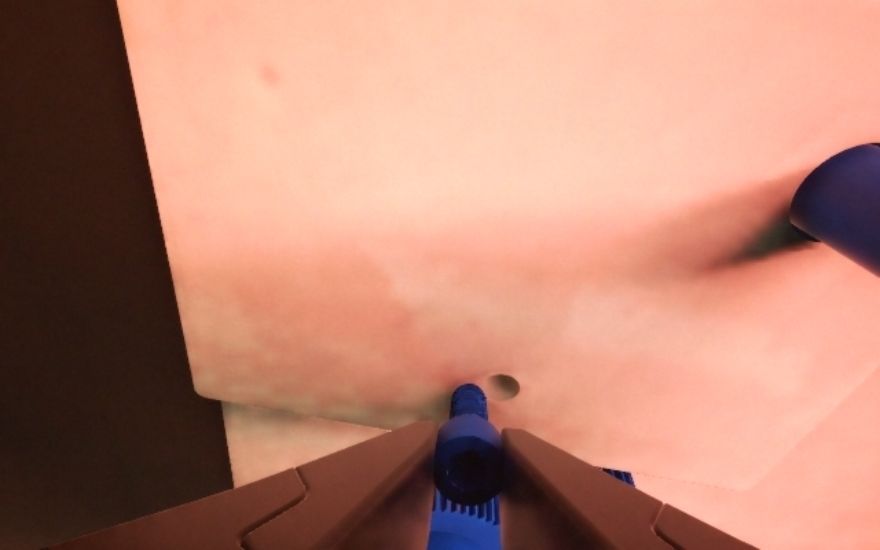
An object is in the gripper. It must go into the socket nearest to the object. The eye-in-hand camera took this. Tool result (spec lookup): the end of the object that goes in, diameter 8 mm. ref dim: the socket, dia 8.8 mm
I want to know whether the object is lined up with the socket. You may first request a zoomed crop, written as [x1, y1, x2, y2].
[330, 310, 570, 550]
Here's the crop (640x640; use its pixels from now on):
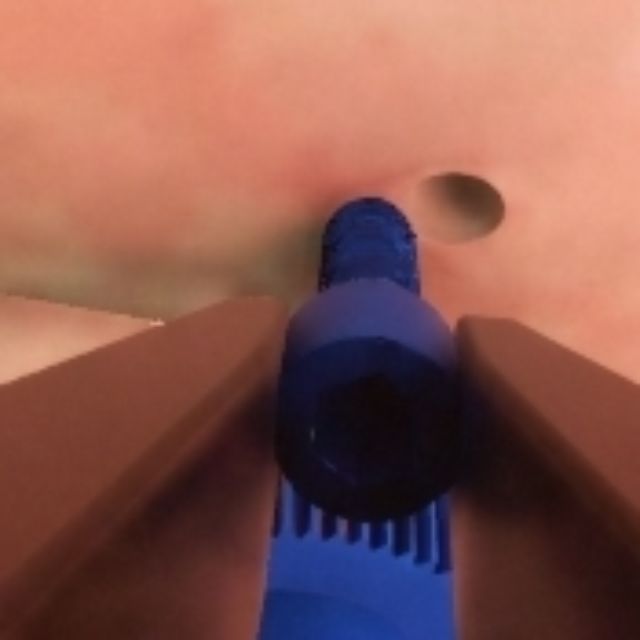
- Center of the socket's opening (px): (452, 211)
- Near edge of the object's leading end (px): (367, 196)
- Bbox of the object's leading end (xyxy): [323, 197, 415, 285]
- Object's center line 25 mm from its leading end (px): (368, 405)
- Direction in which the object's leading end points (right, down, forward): [0.07, -0.12, 0.99]
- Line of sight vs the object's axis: 24°
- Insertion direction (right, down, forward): [0.07, -0.52, 0.85]
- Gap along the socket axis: 3.6 mm
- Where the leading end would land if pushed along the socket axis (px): (369, 210)
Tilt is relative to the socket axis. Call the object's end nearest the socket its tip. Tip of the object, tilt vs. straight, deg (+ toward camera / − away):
-25°
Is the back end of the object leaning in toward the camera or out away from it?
toward
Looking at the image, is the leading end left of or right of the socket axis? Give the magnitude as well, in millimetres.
Left, 7.4 mm
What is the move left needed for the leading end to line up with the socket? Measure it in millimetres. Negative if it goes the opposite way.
-7.4
